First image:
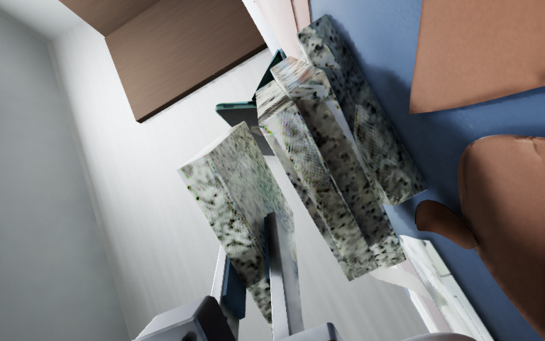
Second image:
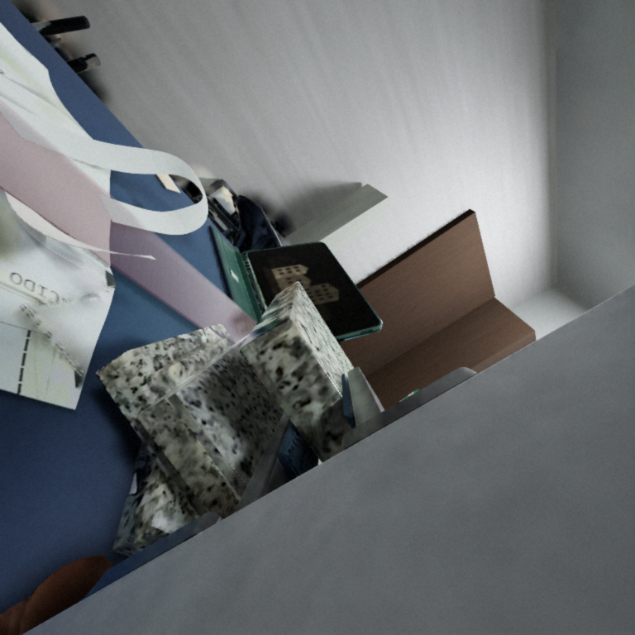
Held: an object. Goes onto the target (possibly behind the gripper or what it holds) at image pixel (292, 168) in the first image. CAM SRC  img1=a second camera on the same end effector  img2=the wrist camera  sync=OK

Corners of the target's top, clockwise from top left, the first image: (255, 91), (309, 189), (349, 283), (255, 122)
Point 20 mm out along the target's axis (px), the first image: (270, 180)
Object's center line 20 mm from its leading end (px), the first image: (244, 206)
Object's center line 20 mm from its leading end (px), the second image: (346, 373)
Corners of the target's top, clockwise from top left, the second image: (174, 392), (258, 327), (339, 442), (342, 616)
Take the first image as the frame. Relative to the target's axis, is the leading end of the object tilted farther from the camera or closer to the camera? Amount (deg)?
Closer, 2°
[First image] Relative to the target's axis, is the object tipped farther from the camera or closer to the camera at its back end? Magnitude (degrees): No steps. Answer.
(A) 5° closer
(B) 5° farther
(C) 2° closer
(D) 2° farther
D
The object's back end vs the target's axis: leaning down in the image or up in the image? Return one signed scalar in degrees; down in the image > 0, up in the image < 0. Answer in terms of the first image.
-3
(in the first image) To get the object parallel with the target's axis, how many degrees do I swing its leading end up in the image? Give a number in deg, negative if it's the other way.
3
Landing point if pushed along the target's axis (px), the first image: (298, 179)
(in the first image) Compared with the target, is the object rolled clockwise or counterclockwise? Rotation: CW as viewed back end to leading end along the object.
Counterclockwise
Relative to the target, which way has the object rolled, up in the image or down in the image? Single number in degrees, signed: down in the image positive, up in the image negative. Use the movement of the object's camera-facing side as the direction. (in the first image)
-6
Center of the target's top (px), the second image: (287, 426)
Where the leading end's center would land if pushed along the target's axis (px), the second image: (277, 416)
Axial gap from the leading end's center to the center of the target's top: 29 mm
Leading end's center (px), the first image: (266, 196)
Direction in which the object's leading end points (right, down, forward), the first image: [0.89, -0.42, -0.17]
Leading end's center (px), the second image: (317, 391)
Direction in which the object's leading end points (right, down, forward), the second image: [-0.85, 0.53, 0.07]
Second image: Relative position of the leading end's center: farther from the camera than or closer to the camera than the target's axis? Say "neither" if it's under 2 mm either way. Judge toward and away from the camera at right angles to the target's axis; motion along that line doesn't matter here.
Closer
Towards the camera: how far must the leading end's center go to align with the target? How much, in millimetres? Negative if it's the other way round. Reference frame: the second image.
-6
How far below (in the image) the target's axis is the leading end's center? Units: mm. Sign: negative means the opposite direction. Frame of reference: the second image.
-8
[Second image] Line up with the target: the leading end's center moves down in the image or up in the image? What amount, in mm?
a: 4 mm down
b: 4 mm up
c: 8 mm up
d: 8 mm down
d
